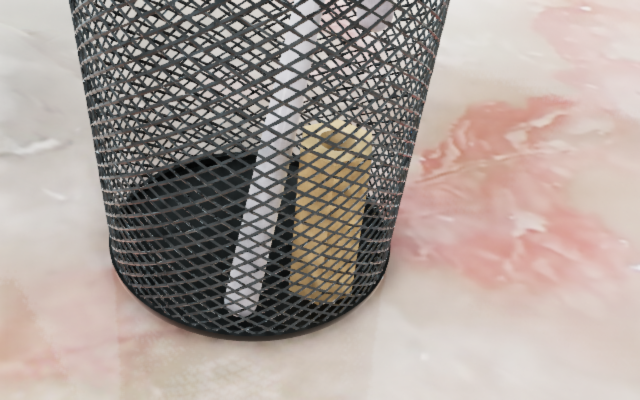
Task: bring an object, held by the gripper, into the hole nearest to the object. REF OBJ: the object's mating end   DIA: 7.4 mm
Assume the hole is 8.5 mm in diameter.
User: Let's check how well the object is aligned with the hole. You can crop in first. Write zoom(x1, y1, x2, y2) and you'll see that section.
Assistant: zoom(250, 0, 490, 240)
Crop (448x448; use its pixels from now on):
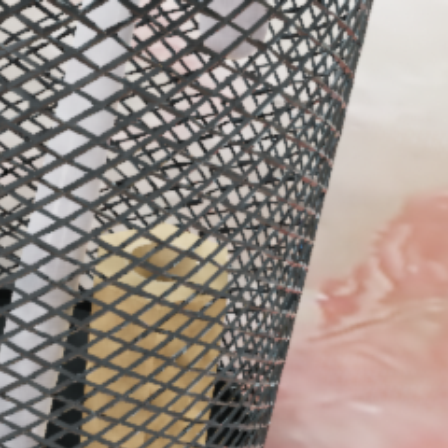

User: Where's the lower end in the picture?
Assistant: [232, 56]

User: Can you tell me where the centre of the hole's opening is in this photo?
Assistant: [162, 262]

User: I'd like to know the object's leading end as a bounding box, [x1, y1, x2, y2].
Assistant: [205, 44, 260, 68]

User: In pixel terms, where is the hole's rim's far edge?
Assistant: [165, 243]

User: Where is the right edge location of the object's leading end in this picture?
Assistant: [260, 57]

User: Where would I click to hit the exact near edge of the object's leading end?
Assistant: [231, 68]

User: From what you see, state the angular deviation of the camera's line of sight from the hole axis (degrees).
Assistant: 57°

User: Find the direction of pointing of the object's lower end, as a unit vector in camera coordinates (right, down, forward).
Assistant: [0.01, 0.78, 0.62]

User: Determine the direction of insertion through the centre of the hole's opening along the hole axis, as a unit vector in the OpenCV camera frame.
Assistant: [-0.08, 0.79, 0.61]

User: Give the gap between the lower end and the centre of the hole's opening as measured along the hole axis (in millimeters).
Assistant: 28.0 mm

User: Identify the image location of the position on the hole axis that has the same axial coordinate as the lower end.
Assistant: [187, 48]

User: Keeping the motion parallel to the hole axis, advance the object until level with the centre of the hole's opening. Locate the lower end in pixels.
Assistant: [202, 269]

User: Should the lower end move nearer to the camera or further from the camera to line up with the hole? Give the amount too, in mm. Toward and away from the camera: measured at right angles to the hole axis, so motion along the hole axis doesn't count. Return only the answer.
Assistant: further, 0.6 mm

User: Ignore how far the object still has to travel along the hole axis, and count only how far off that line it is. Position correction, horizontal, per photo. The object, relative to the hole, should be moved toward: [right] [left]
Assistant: Left

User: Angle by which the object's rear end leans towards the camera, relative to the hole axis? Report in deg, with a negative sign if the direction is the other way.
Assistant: 1

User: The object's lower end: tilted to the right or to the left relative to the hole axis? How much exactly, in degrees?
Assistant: right, 6°

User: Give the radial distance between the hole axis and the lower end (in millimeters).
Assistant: 5.0 mm
